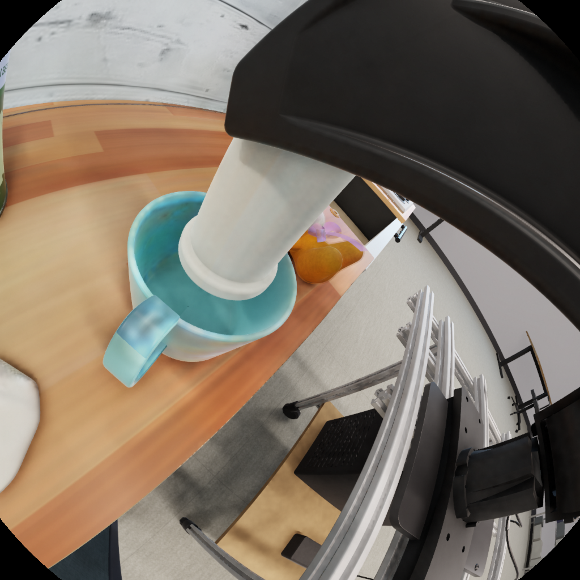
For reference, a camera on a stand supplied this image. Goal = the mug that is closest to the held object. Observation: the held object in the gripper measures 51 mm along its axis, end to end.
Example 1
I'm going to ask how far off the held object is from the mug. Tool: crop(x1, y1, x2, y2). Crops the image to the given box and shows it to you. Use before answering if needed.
crop(0, 120, 360, 480)
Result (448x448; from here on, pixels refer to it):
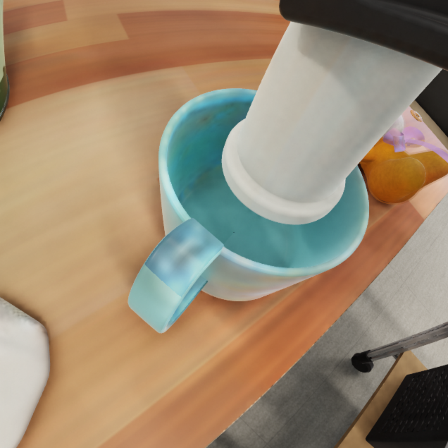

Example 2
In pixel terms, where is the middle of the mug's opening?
(276, 164)

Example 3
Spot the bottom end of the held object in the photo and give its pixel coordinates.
(282, 170)

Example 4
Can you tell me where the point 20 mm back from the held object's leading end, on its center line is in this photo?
(319, 109)

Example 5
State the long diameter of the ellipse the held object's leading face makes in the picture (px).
124

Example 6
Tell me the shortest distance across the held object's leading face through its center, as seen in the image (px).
91

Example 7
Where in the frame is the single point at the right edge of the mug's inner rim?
(363, 222)

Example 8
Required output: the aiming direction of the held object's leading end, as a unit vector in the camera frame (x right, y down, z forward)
[-0.53, 0.51, 0.68]

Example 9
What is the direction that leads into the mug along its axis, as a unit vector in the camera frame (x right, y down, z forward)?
[-0.58, 0.51, 0.63]

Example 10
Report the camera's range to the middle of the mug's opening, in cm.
8.1 cm

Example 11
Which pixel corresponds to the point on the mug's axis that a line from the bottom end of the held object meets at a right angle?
(282, 155)

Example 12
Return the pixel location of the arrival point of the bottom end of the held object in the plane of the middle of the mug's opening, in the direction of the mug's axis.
(276, 179)

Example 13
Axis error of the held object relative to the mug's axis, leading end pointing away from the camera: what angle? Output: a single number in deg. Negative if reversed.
2.6

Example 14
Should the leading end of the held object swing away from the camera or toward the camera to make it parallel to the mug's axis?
toward

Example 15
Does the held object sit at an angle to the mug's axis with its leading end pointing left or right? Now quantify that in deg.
2.9 deg right

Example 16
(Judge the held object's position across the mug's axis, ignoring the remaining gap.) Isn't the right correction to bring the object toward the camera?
No

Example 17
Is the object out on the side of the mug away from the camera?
No

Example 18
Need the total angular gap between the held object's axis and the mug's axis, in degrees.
3.9
